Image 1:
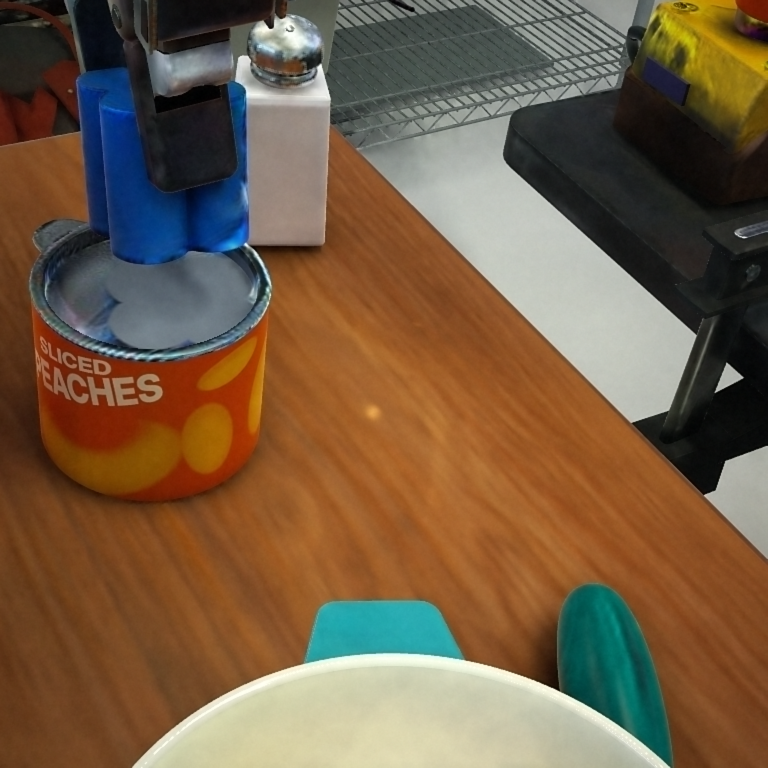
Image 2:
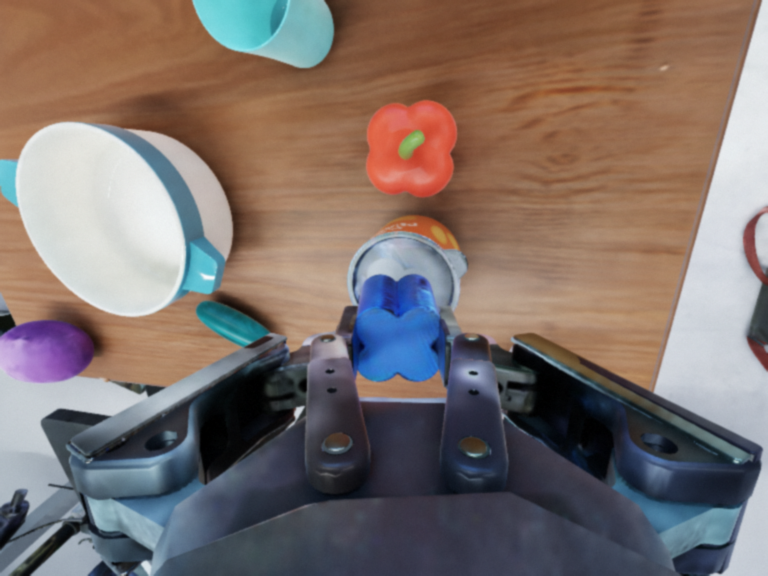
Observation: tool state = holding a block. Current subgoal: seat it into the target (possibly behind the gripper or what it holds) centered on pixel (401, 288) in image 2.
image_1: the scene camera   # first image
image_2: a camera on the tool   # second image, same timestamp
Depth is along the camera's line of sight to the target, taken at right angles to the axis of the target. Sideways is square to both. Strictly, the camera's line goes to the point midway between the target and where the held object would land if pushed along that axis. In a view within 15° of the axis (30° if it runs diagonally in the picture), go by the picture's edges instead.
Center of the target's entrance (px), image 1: (152, 279)
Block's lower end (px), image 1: (169, 231)
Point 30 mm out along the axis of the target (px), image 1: (152, 185)
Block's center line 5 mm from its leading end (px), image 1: (168, 213)
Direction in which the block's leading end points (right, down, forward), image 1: [-0.03, 0.86, 0.51]
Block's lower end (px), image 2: (396, 306)
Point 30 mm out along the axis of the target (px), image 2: (390, 310)
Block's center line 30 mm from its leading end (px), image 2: (397, 334)
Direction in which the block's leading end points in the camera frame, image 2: [0.02, -0.38, 0.92]
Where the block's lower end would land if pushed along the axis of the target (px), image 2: (401, 295)
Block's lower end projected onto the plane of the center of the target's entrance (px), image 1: (168, 276)

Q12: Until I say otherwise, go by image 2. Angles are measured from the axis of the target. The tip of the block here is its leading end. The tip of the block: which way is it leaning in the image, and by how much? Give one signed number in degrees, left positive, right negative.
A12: 11°

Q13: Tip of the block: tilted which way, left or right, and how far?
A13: 11° to the left

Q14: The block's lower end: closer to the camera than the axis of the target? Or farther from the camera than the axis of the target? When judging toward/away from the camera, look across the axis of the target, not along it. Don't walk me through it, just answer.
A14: Farther

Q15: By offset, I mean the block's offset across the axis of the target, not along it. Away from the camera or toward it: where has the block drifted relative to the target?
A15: Away from it

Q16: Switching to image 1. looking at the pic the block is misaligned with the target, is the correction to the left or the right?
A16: to the left
